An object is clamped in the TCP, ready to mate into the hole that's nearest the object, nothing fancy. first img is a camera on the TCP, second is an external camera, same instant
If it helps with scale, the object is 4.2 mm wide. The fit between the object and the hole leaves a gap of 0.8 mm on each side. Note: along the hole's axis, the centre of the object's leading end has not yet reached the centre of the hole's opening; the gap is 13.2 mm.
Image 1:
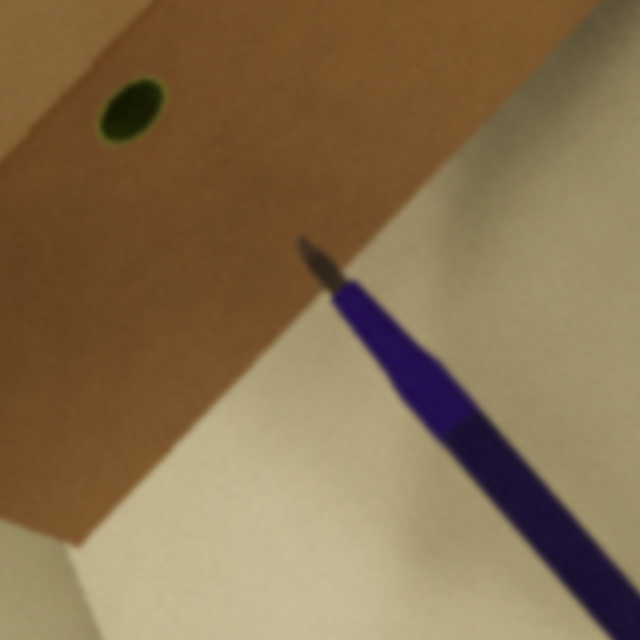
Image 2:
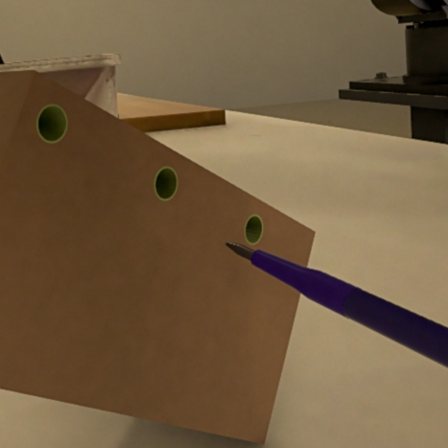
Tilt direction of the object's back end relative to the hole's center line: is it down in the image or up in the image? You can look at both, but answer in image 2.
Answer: down

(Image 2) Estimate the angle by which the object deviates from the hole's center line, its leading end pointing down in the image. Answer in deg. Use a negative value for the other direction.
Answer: -9

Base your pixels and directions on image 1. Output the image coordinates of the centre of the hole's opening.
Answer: (132,111)

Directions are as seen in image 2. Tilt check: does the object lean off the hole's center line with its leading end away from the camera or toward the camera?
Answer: away

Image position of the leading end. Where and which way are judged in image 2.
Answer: (227,243)

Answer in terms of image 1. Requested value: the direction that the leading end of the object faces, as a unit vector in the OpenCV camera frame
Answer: [-0.65, -0.75, 0.11]

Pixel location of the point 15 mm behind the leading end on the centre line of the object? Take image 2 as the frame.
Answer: (318,286)

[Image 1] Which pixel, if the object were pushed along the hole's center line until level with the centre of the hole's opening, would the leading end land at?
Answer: (191,132)

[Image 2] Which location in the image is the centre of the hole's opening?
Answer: (166,183)

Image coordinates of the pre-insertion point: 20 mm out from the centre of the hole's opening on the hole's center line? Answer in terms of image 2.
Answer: (275,203)

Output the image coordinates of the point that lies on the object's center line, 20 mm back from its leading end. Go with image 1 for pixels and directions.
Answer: (466,432)

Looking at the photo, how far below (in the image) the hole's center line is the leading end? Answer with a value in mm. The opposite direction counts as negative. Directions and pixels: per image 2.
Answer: 8

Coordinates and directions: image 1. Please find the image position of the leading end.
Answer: (298,239)

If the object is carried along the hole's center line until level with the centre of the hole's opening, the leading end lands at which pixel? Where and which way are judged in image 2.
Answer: (160,225)

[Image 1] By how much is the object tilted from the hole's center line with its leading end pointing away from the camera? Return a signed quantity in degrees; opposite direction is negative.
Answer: -10

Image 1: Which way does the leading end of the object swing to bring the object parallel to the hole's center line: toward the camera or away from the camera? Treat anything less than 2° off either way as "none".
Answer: away

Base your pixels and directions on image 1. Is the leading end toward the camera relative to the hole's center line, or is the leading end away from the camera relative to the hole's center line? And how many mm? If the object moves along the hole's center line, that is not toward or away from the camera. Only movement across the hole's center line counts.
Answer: away, 7 mm
